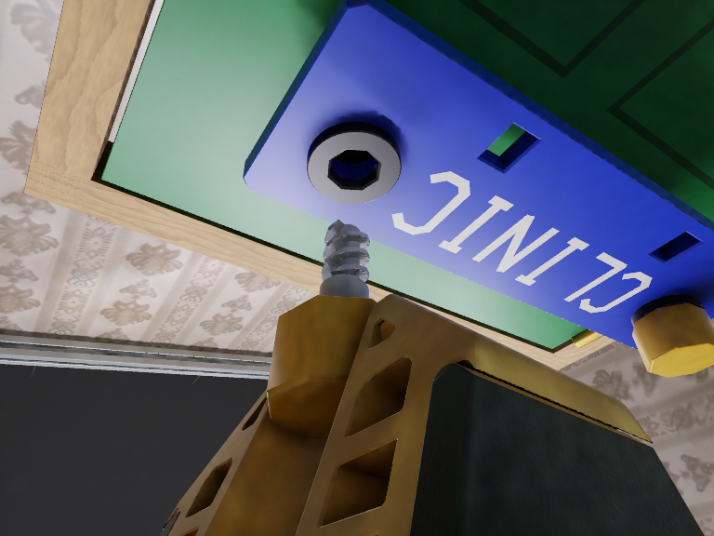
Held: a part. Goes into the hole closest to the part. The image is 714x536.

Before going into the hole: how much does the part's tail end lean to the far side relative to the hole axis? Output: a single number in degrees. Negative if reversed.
-4
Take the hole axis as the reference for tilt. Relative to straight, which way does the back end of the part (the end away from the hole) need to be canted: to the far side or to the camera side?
Far side
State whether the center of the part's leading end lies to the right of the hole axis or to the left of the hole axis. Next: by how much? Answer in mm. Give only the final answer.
left, 2.2 mm
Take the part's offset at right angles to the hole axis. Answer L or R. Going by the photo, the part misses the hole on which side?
L
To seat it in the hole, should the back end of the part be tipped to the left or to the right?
right
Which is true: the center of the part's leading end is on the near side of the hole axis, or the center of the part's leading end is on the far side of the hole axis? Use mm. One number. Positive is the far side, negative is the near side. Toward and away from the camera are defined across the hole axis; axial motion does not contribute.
1.7
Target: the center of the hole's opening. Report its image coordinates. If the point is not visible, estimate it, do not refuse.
(354, 170)
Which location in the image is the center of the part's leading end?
(347, 232)
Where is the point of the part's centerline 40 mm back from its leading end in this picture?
(338, 387)
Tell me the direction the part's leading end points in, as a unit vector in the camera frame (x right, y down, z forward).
[0.03, -0.74, 0.67]
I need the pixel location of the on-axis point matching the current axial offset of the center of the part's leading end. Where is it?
(357, 227)
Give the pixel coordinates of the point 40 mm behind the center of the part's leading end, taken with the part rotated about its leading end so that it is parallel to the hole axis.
(353, 393)
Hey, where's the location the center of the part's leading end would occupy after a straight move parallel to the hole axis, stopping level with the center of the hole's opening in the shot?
(345, 176)
